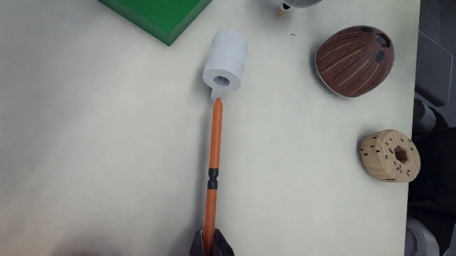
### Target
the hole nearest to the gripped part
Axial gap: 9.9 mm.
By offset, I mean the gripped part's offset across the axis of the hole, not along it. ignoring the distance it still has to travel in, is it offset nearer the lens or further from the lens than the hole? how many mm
further from the lens, 6 mm
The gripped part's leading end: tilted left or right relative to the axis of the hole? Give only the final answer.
Left
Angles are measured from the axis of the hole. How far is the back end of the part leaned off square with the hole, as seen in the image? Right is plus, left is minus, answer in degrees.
9°
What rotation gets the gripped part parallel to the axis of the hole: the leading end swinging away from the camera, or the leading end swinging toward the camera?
Away
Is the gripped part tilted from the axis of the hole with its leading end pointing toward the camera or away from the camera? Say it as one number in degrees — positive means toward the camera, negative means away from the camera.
6
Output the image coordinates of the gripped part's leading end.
[218, 98]
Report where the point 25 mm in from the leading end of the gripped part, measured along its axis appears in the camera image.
[216, 132]
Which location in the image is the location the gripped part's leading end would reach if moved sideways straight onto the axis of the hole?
[218, 93]
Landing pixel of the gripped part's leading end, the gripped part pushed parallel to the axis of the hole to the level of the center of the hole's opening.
[221, 86]
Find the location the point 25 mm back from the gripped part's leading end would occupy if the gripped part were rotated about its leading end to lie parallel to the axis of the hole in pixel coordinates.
[210, 131]
